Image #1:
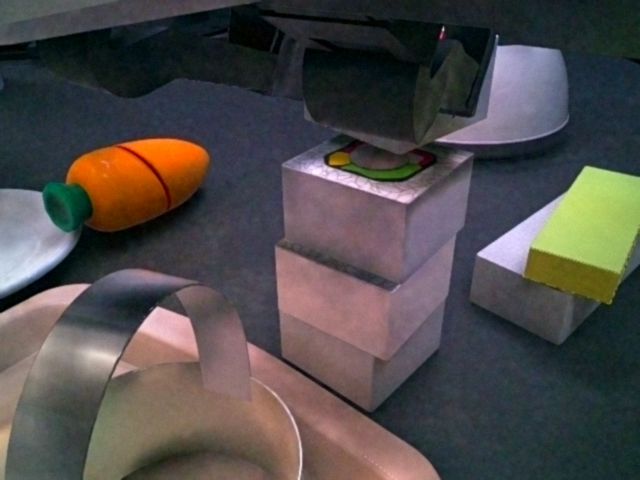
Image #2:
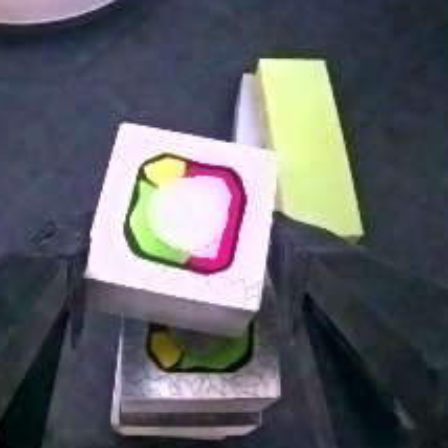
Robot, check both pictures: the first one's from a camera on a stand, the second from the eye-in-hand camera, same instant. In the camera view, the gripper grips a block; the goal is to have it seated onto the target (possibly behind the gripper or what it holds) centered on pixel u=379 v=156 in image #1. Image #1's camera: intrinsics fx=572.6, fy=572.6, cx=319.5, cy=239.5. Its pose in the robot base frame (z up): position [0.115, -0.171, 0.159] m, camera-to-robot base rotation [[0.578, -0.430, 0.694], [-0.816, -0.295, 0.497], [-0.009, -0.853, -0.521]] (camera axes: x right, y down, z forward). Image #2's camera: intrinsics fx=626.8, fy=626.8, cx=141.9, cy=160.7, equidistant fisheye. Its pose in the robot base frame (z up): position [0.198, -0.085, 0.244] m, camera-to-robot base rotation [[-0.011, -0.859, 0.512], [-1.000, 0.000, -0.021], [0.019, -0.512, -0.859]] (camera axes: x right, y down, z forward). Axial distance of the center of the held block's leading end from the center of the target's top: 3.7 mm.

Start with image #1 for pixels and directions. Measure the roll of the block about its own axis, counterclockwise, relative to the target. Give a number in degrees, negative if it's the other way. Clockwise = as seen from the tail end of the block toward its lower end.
-11
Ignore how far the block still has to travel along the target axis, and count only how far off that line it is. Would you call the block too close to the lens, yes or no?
No
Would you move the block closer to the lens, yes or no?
Yes
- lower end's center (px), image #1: [394, 120]
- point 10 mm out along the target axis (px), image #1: [381, 120]
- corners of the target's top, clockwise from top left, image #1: [278, 162], [358, 122], [476, 150], [408, 202]
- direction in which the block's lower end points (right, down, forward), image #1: [0.02, 0.85, 0.53]
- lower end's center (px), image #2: [177, 251]
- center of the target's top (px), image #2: [201, 324]
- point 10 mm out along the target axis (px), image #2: [205, 311]
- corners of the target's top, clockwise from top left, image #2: [123, 251], [273, 253], [282, 398], [118, 398]
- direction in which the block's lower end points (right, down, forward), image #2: [-0.02, 0.50, 0.87]
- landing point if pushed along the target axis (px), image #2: [176, 257]
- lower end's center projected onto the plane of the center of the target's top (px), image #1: [394, 132]
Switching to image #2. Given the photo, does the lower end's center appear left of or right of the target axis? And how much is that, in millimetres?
left, 10 mm
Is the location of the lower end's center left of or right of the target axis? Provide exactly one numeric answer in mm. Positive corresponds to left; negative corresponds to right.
+10
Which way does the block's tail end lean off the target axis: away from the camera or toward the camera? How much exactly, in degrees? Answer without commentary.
toward, 1°
